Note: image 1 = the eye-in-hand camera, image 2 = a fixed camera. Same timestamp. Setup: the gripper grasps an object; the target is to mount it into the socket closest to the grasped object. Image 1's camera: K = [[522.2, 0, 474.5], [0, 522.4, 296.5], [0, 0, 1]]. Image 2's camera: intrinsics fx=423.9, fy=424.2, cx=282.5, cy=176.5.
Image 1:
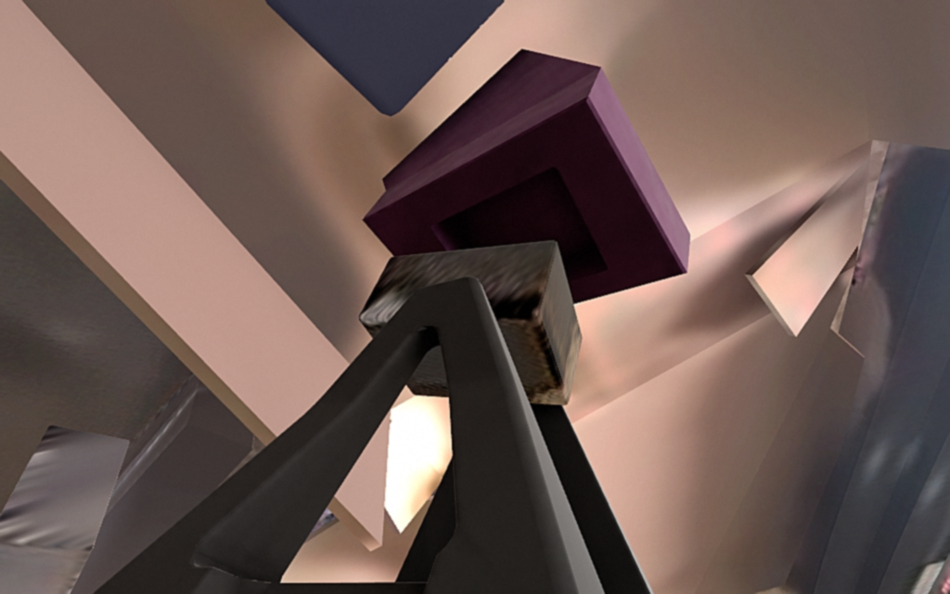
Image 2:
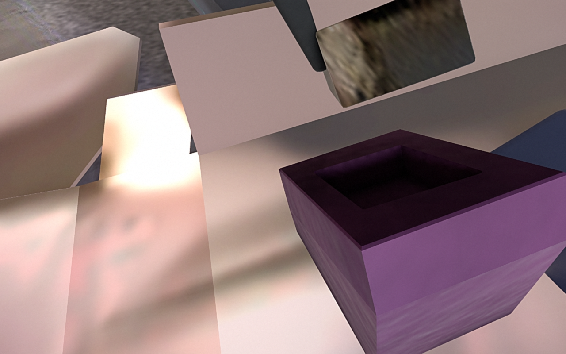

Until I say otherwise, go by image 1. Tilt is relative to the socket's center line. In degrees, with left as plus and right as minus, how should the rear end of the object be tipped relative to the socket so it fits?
+3°
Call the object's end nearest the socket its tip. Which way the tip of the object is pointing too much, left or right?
It points too much to the left.
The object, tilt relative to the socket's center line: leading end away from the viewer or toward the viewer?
toward
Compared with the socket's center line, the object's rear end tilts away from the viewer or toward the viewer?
away
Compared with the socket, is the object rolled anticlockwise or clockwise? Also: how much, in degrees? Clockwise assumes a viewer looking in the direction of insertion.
16° clockwise
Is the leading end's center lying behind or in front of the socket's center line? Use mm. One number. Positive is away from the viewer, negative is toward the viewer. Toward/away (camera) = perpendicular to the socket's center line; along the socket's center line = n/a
-6.1
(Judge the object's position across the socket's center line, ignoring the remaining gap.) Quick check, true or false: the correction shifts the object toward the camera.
False
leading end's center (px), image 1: (487, 295)
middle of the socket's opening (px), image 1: (516, 246)
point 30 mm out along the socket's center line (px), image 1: (483, 319)
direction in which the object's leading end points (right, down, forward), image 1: [0.30, -0.74, 0.60]
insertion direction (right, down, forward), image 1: [0.32, -0.67, 0.67]
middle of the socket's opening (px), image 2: (385, 171)
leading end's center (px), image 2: (389, 80)
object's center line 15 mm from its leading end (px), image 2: (374, 28)
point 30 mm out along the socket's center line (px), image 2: (366, 76)
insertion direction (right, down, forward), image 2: [0.26, 0.92, 0.29]
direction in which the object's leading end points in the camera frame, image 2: [0.35, 0.90, 0.27]
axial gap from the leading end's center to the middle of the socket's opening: 27.6 mm
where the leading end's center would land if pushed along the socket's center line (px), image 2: (406, 169)
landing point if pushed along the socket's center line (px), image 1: (518, 229)
